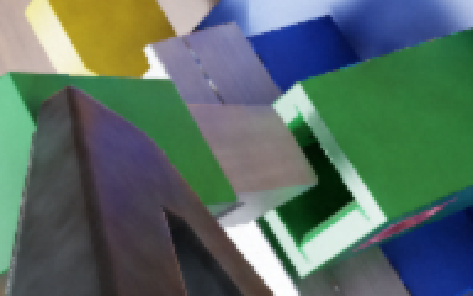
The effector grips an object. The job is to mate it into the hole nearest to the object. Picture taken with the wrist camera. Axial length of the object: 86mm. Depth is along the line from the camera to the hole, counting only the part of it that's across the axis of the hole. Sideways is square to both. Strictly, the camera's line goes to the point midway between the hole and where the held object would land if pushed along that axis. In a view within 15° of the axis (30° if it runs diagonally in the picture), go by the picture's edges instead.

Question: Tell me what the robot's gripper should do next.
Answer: Swing the object's tail end 5° down in the image and 26° away from the camera, pivoting on its leading end. Twist it 2° counterclockwise, as seen from its tail end. Move the object 4.2 mm down in the image and 4.8 mm away from the camera. Then guide it straight in.
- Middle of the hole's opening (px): (299, 181)
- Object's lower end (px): (272, 163)
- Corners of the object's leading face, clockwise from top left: (225, 150), (283, 114), (321, 178), (261, 212)
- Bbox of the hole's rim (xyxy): [247, 117, 356, 245]
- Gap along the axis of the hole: 8.7 mm
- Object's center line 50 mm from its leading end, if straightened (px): (27, 251)
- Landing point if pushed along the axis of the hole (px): (308, 150)
